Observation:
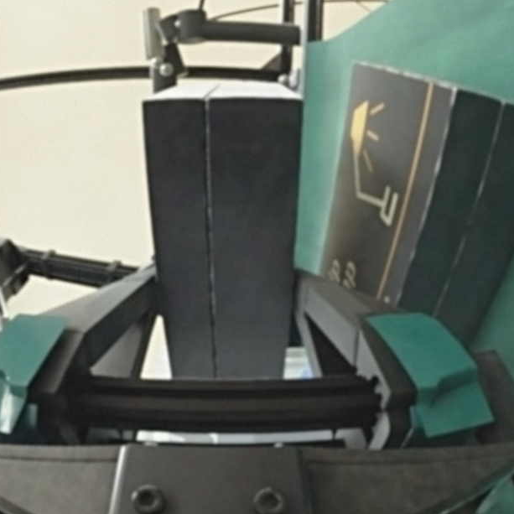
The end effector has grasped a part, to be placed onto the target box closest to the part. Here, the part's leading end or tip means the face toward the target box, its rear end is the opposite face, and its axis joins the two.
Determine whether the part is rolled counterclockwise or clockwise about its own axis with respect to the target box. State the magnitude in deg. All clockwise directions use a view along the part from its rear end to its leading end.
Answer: counterclockwise, 4 deg
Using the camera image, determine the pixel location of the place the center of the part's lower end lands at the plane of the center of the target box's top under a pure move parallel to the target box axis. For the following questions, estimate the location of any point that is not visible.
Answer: (345, 241)
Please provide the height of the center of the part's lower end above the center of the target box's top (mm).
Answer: 32 mm
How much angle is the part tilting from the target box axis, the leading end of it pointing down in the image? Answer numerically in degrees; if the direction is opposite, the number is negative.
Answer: 0
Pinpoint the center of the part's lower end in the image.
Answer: (283, 240)
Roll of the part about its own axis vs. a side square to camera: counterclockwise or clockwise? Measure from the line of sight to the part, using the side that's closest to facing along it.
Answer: clockwise
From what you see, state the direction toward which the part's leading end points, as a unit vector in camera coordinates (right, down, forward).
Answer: [1.00, 0.01, 0.01]
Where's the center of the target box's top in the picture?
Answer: (360, 227)
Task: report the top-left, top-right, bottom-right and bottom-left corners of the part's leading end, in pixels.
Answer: (281, 84), (305, 98), (281, 410), (271, 306)
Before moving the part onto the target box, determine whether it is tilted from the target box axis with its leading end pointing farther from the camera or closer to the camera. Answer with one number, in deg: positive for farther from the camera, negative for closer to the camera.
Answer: -6
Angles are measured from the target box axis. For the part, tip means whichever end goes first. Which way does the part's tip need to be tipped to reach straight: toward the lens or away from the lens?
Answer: Away from the lens, by 6°.
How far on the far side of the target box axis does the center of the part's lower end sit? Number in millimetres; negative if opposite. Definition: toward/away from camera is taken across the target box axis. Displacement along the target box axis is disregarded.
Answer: 20
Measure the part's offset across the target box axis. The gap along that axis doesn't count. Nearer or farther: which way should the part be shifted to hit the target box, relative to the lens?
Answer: Nearer
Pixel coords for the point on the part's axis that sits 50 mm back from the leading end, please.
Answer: (179, 239)
